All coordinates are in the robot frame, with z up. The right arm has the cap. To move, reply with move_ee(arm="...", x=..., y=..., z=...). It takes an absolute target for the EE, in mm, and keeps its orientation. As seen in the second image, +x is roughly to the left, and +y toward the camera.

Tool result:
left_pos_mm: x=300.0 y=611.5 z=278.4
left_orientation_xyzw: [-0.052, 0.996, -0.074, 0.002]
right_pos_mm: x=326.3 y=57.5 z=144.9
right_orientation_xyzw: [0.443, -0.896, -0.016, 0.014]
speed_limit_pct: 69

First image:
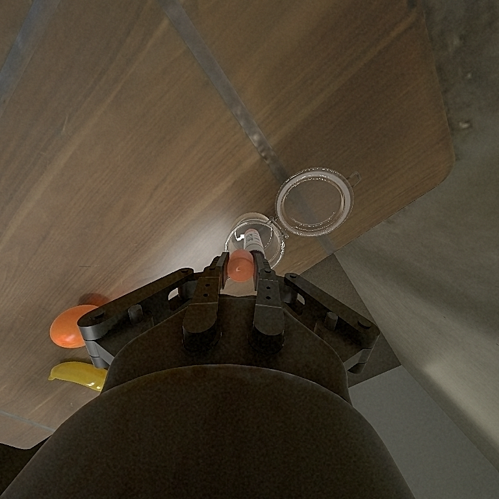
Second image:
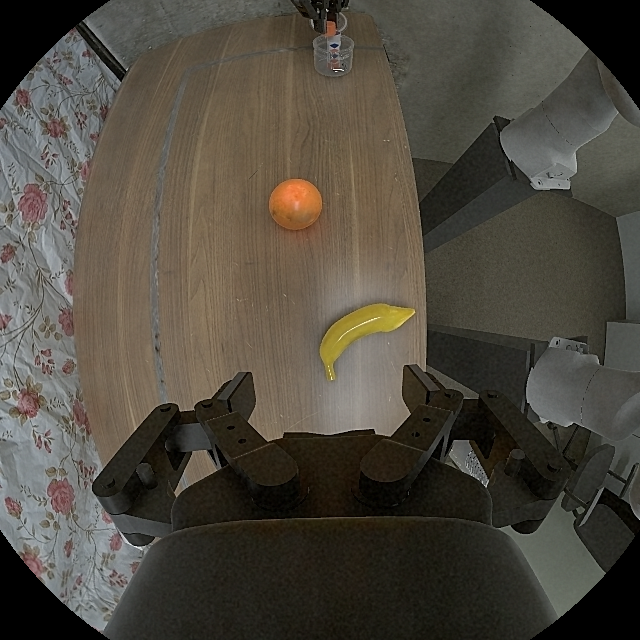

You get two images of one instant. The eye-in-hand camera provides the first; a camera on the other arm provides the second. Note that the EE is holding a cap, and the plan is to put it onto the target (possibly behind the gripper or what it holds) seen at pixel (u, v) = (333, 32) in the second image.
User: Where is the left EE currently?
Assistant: x=300.0 y=611.5 z=278.4

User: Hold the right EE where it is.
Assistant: move_ee(arm="right", x=326.3, y=57.5, z=144.9)
